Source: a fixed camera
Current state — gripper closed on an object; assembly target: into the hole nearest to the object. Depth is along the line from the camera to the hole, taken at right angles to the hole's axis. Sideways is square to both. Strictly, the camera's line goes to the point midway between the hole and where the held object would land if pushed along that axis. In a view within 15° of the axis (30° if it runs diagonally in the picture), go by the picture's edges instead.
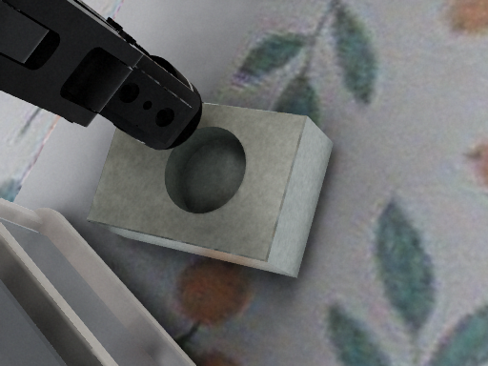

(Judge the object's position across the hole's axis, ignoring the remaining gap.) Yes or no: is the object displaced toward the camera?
No
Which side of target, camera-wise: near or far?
Far.
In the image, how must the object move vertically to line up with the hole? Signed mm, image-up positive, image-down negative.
-8.6 mm
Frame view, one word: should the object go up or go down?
down
